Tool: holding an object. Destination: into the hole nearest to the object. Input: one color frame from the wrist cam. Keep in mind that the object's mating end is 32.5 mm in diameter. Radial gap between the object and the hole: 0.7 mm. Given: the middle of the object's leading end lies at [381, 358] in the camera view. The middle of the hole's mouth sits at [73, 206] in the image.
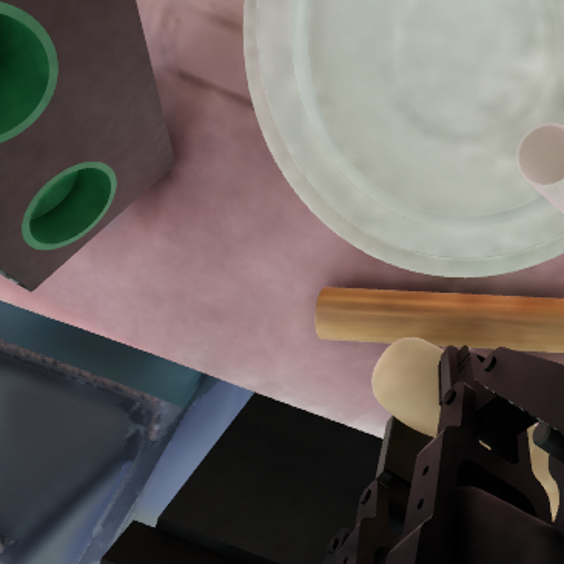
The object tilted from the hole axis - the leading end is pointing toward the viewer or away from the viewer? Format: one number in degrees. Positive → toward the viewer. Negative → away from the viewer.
-0.2
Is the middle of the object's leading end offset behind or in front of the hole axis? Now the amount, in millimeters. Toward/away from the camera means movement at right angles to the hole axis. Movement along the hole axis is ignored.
3 mm in front
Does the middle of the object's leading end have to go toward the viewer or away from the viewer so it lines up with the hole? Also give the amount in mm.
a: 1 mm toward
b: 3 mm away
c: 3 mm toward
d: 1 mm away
b
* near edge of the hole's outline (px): [45, 191]
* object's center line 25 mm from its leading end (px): [431, 390]
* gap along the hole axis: 129 mm
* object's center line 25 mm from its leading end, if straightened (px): [431, 390]
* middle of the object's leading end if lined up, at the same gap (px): [361, 387]
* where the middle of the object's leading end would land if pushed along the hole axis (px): [94, 175]
